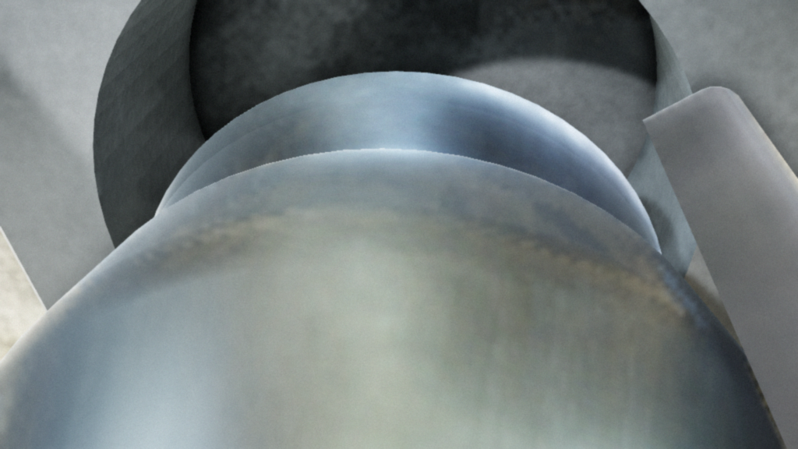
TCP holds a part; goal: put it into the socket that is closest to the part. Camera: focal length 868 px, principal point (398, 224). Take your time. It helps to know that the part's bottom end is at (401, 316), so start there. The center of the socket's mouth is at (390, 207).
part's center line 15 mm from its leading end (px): (392, 432)
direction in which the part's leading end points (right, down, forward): [0.05, -0.49, 0.87]
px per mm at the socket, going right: 11.4
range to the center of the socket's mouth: 7.6 cm
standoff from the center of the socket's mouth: 2.6 mm
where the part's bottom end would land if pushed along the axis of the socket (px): (404, 300)
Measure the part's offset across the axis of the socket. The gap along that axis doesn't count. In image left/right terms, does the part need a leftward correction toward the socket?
Yes
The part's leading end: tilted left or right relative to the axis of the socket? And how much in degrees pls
left, 3.2°
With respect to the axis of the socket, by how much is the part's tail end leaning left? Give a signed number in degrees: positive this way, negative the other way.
-3.2
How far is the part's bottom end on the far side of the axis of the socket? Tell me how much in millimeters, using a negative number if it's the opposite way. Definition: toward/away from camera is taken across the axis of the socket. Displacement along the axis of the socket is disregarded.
9.4
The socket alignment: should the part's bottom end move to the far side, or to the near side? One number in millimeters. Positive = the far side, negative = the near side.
-9.4
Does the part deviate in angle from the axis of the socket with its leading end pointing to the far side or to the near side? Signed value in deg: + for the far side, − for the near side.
0.9
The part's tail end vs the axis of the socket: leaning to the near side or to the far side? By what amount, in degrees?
near side, 0.9°
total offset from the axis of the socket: 9.8 mm
